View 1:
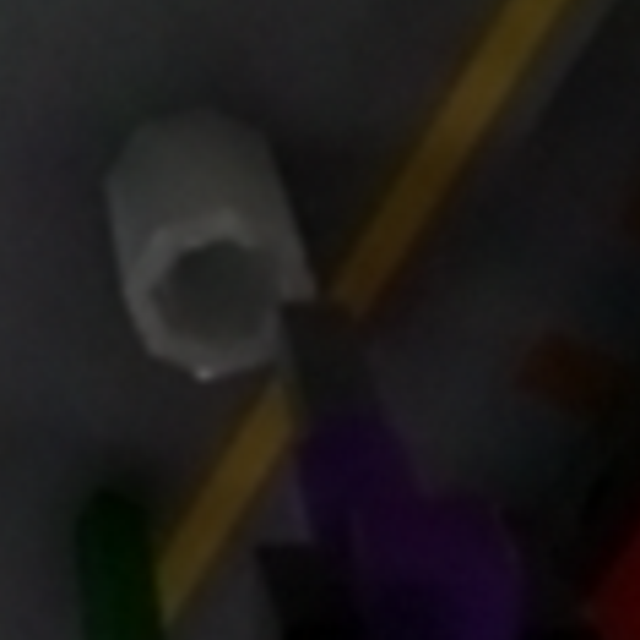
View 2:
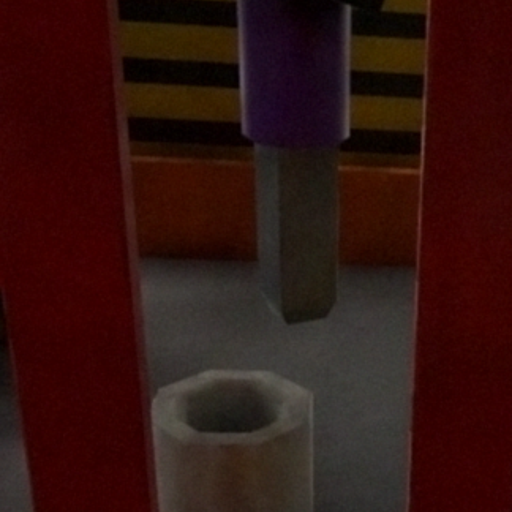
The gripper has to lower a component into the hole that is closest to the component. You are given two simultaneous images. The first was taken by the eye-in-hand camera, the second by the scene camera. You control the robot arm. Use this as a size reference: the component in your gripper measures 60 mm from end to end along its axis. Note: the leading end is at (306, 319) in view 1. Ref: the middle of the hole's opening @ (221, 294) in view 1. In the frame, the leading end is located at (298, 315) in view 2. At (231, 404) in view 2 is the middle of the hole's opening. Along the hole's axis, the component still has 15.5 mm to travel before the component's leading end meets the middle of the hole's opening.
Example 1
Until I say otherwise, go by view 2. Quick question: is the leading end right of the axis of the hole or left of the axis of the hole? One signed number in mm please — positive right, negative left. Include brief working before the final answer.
Leading end at (298, 315), hole at (231, 404)
Gap along the axis ≈ 15.5 mm
Pushed straight in, it lands at (299, 416)
Its miss has a component of 67.6 px right
Scale that way ≈ 7.27 px/mm
Offset = 67.6 / 7.27 = 9.3 mm
=> 9.3
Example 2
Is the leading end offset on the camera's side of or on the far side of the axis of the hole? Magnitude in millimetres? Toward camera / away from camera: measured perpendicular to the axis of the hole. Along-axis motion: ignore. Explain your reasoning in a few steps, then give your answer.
View 2: leading end at (298, 315), hole at (231, 404)
View 1: leading end at (306, 319), hole at (221, 294)
Let g be the gap along the axis, d the offset away from view 2's camera, and s the offset to the right in view 2
s ≈ 9.3 mm
In view 2 it looks 11.6 mm out along the axis: 0.88 g + 0.48 d - 0.02 s = 11.6
In view 1 it looks 8.7 mm across the axis (right is positive): -0.82 d + 0.57 s = 8.7
Solving: g = 15.7 mm, d = -4.1 mm
=> Camera's side, 4.1 mm
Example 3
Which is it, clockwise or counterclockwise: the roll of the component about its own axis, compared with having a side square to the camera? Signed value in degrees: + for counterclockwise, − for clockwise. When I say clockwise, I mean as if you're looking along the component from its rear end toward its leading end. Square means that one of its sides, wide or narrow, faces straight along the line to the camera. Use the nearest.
23
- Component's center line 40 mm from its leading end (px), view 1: (387, 582)
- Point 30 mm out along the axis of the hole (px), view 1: (263, 462)
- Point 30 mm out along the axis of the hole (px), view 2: (222, 200)
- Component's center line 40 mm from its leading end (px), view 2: (294, 1)
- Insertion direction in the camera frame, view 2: [-0.08, 0.89, 0.46]
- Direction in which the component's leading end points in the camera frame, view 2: [-0.07, 0.89, 0.45]
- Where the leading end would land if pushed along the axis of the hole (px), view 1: (281, 241)
